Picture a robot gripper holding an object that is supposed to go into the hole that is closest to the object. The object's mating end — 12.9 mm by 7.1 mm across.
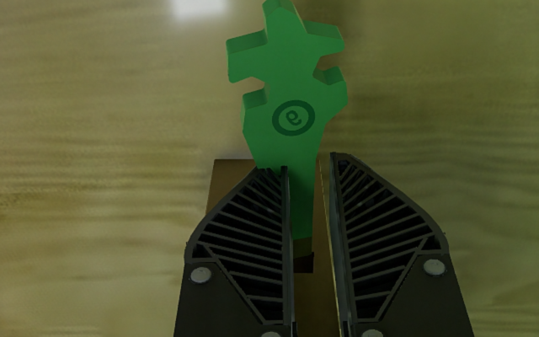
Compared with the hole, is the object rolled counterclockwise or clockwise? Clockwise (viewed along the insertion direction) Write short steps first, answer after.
Across its leading end, its midline runs from (269, 254) to (307, 250)
Matched to the hole, that would run from (269, 252) to (307, 252)
So it's rolled about 8° counterclockwise
So: Counterclockwise
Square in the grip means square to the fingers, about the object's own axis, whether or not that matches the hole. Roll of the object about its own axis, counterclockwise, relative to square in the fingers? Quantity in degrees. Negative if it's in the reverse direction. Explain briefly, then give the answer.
Across its leading end, its midline runs from (269, 254) to (307, 250)
Square in the fingers, that would run from (269, 252) to (307, 252)
So it's rolled about 8° counterclockwise
So: 8
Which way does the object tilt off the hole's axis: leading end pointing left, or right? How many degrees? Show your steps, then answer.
Leading end at (288, 252)
50 mm back along its center line: (286, 123)
If it were straight, that would be at (290, 107)
The difference has a component of 3.6 px left
At about 3.71 px/mm, that's 3.6 / 3.71 = 1.0 mm
Its tail end leans asin(1.0 / 50) = 1° that way, so its leading end points right
So: Right, 1°
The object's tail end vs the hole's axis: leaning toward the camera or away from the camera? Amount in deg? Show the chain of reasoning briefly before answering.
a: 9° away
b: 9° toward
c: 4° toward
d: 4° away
If it were straight, the object would be seen about 52° from end-on
It's seen about 43° from end-on
Its tail end leans 52 - 43 = 9° toward the camera, so its leading end points away from the camera
So: b
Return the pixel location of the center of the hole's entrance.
(288, 262)
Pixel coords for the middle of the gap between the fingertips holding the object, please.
(289, 191)
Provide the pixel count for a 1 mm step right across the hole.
3.1
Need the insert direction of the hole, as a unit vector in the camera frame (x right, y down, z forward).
[0.00, 0.86, 0.51]
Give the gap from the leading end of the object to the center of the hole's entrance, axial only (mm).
4.4 mm
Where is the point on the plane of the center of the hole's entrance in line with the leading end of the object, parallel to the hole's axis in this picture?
(288, 263)
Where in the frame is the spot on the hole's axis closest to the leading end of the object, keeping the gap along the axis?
(288, 251)
